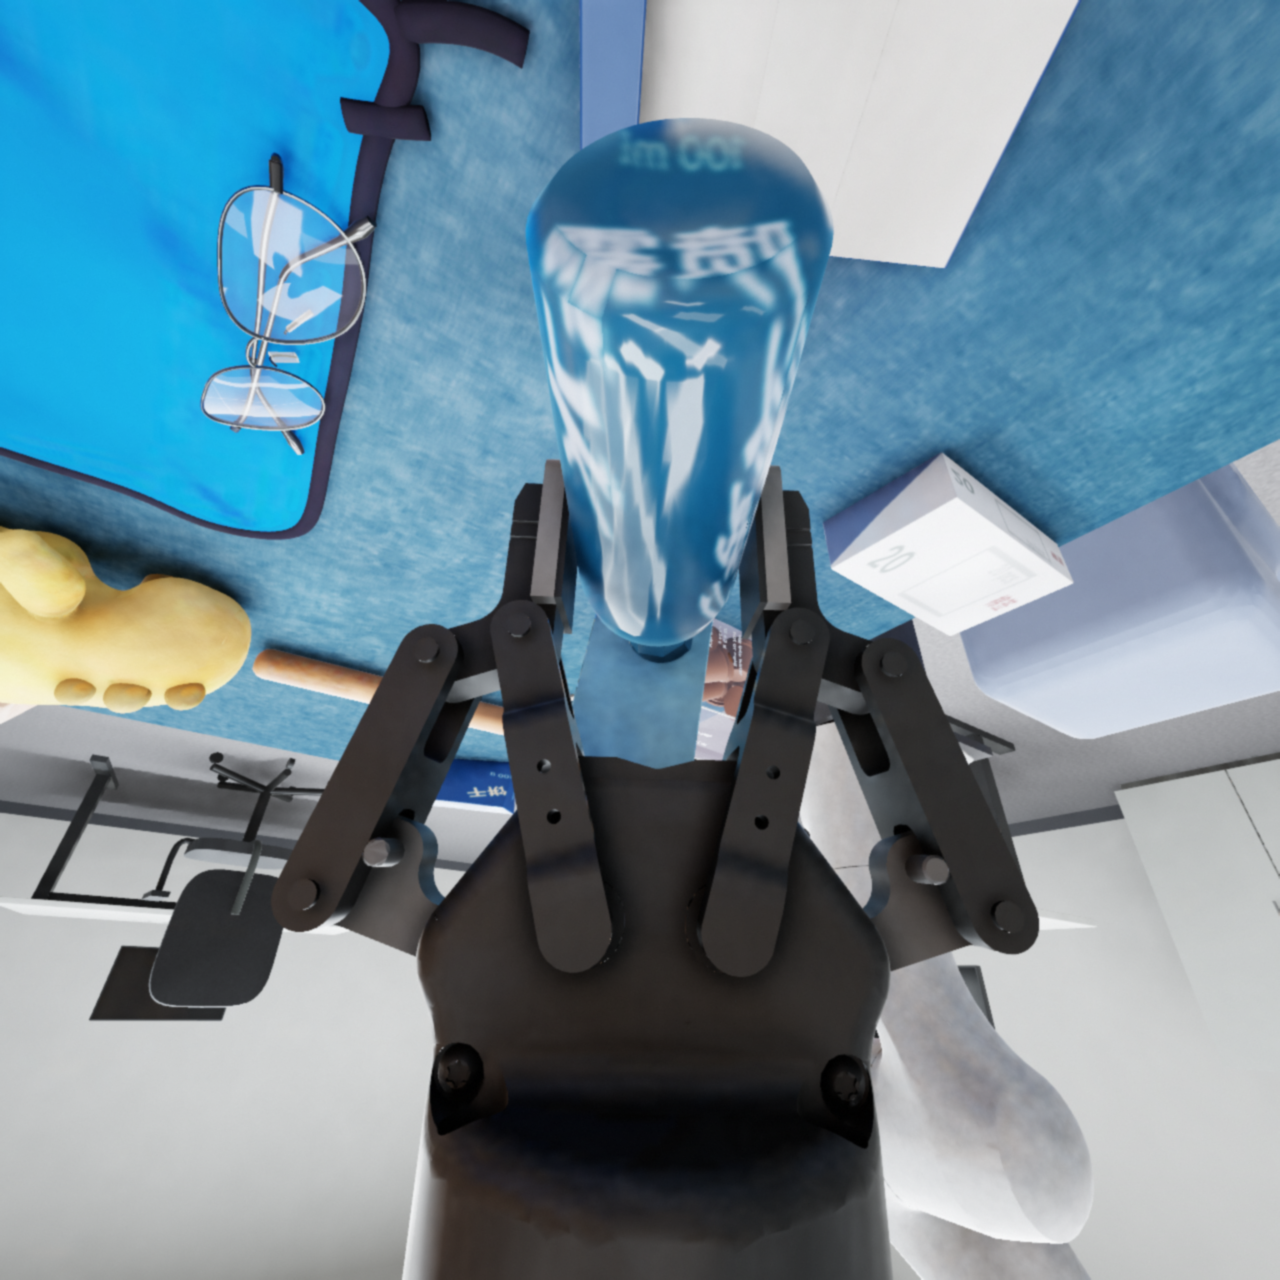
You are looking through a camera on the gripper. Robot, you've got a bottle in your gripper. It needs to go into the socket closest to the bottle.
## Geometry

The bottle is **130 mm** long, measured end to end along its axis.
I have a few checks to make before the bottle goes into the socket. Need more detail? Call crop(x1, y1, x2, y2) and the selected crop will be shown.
crop(450, 400, 780, 730)
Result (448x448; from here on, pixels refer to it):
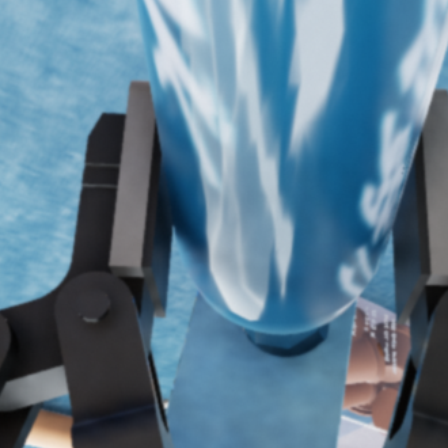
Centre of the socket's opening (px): (286,316)
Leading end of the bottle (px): (279,309)
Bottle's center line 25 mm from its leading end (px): (282,259)
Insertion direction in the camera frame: [0.00, 0.52, 0.86]
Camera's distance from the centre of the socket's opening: 19.6 cm
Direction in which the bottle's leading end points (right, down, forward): [0.00, 0.41, 0.91]
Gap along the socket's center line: 3.8 mm
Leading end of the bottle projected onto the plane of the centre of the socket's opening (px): (278,317)
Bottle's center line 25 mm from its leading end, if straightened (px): (281,248)
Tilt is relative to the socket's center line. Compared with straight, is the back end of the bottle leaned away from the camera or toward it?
Toward the camera
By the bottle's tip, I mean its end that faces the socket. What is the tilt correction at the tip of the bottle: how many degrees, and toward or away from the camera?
7° toward the camera
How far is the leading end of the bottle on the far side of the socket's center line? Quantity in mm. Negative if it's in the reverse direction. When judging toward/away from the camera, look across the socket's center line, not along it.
-0.3
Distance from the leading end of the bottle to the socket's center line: 2.0 mm
